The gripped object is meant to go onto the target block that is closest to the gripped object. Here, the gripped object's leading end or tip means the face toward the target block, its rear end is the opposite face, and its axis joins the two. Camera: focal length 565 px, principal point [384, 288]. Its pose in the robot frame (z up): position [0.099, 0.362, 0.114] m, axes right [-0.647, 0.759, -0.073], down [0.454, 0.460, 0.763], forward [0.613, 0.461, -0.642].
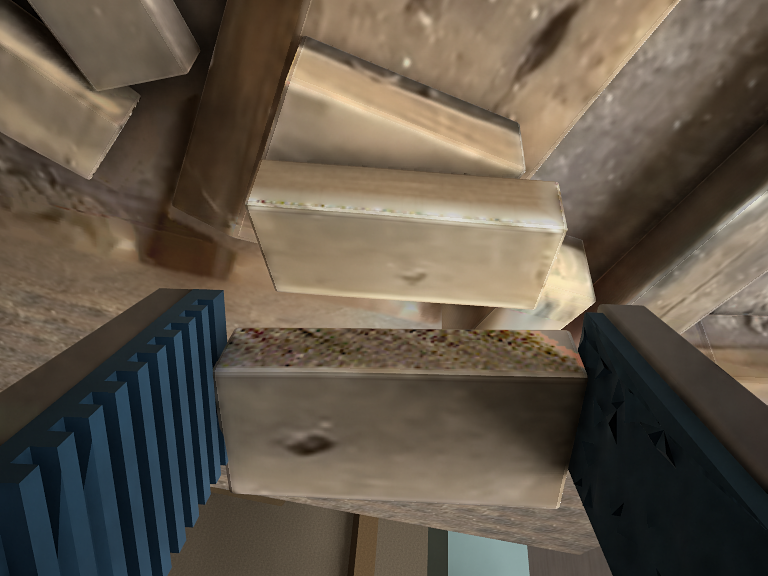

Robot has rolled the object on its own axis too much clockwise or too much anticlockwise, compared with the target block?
anticlockwise
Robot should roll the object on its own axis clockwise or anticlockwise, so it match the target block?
clockwise
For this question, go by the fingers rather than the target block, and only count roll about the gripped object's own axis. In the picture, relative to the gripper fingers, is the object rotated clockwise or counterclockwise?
It's rotated counterclockwise.
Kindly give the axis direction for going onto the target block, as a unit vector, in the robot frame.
[0.00, 0.00, -1.00]
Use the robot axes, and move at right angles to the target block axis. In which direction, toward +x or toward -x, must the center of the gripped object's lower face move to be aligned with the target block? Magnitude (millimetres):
+x, 0.6 mm
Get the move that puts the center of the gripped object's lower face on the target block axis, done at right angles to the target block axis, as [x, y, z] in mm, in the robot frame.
[0.6, 0.2, 0.0]
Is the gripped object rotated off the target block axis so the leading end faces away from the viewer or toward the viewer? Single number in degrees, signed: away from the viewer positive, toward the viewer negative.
19
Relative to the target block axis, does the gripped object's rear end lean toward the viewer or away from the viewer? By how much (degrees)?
Toward, 19°
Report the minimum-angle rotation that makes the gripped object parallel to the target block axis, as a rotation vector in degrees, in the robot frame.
[-13, 14, 0]
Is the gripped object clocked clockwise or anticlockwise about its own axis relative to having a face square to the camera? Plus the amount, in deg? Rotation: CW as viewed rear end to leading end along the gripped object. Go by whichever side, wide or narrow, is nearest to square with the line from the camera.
Anticlockwise, 4°
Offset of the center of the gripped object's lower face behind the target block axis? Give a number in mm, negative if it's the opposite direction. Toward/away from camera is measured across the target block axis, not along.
-0.6
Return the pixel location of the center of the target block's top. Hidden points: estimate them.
[402, 262]
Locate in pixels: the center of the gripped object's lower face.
[394, 390]
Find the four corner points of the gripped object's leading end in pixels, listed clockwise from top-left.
[226, 320], [570, 328], [547, 454], [250, 442]
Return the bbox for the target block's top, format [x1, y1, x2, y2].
[244, 204, 571, 312]
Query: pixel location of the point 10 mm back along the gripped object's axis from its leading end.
[390, 440]
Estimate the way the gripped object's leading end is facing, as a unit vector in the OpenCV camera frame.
[0.07, -0.51, 0.86]
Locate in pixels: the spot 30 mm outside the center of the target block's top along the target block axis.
[391, 415]
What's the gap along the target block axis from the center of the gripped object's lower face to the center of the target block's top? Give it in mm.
26.2 mm
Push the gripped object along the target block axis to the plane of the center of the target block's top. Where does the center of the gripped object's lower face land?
[403, 260]
